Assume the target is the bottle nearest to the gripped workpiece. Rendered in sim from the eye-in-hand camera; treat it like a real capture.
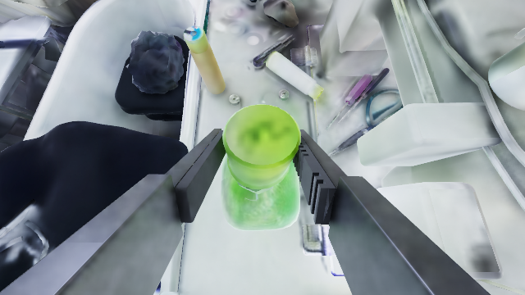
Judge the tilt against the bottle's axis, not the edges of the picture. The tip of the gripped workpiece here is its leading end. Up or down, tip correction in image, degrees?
Up 10°
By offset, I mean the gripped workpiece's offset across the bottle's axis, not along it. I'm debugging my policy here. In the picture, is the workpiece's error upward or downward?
Upward
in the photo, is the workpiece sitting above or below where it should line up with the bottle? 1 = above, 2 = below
1
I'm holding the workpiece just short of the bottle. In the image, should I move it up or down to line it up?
down
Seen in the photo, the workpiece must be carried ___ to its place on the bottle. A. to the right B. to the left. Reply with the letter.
B
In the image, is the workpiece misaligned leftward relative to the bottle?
No
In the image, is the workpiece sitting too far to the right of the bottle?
Yes
